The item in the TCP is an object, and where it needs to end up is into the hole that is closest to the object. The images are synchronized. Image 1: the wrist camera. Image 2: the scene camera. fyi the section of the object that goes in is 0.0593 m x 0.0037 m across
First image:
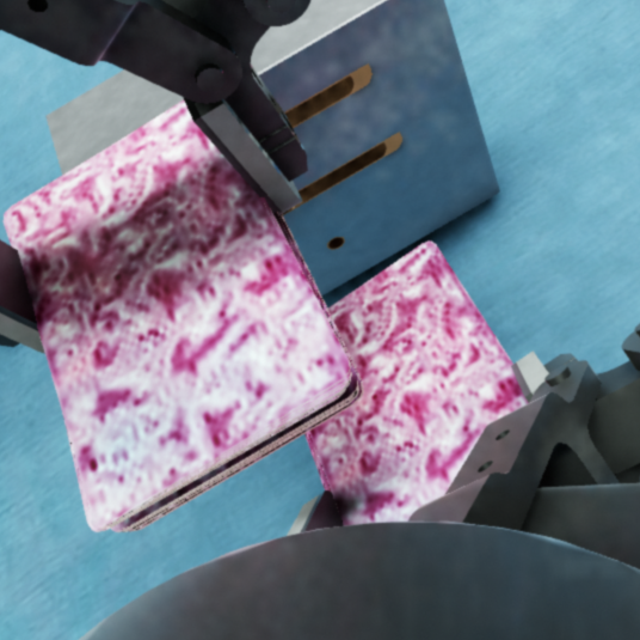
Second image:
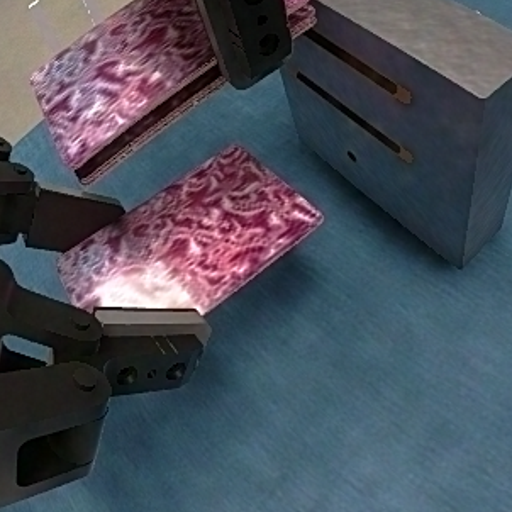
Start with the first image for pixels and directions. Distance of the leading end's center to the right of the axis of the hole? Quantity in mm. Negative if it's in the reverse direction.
+0.3
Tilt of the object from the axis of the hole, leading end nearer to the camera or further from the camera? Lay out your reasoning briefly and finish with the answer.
If it were straight, the object would be seen about 57° from end-on
It's seen about 48° from end-on
Its rear end leans 57 - 48 = 9° nearer to the camera, so its leading end points further from the camera
So: Further
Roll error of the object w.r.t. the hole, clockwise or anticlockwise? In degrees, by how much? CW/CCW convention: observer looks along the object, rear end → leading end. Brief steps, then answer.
Across its leading end, its midline runs from x=274, y=348 to x=432, y=241
Matched to the hole, that would run from x=269, y=344 to x=435, y=246
So it's rolled about 5° anticlockwise
So: Anticlockwise, 5°
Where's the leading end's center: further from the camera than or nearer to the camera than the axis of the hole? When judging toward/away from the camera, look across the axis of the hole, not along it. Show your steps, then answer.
The first image: leading end at x=352, y=295, hole at x=301, y=197
The second image: leading end at x=276, y=177, hole at x=343, y=108
Let g be the gap along the axis, d the offset away from the first image's camera, and s the offset to the right in the first image
s ≈ 0.3 mm
In the first image it looks 32.1 mm out along the axis: 0.75 g + 0.66 d = 32.1
In the second image it looks 5.6 mm across the axis (down is positive): 0.54 d + 0.84 s = 5.6
Solving: g = 34.1 mm, d = 9.9 mm
So: Further
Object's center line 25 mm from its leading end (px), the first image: x=381, y=355
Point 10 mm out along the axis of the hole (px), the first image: x=312, y=219
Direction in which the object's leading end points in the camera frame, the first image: [-0.40, -0.69, 0.60]
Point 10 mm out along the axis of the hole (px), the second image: x=322, y=123
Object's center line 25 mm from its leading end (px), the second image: x=221, y=214
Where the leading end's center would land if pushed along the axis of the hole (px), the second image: x=344, y=125
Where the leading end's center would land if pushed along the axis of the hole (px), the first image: x=311, y=215
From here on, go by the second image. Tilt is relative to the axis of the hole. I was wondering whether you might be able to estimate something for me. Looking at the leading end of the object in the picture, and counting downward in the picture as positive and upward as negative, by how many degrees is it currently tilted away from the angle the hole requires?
+5°
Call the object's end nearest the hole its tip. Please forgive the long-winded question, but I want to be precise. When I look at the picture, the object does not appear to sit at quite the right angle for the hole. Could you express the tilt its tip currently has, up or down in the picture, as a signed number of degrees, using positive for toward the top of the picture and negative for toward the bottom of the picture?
-5°
